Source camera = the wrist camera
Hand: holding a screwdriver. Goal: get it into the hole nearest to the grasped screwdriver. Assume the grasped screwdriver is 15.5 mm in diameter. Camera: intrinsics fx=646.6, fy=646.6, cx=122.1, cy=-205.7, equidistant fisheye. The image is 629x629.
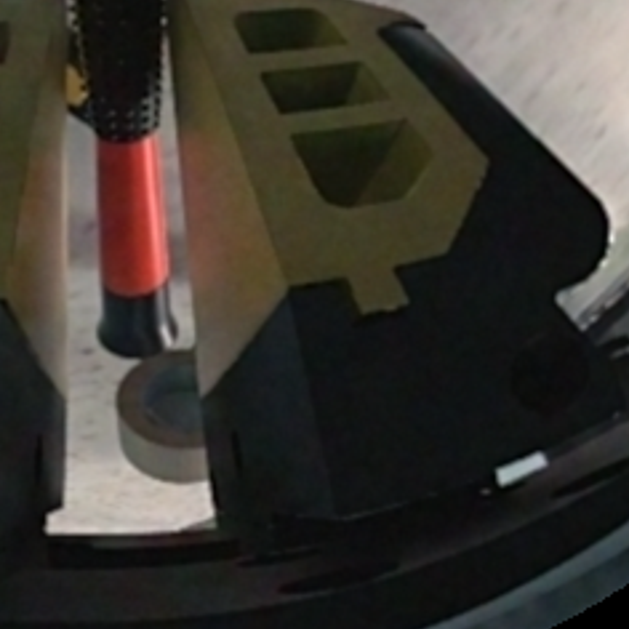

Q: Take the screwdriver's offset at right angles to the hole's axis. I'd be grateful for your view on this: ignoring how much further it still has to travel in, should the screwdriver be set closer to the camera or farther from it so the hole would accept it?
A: farther
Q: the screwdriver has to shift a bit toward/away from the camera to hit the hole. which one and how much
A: away, 6 mm
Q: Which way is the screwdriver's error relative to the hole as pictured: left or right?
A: Left
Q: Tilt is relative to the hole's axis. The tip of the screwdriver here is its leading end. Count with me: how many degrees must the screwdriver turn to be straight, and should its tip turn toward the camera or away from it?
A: 4 degrees, away from the camera.
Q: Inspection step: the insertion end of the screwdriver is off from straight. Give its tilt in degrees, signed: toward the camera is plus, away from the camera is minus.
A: 4°
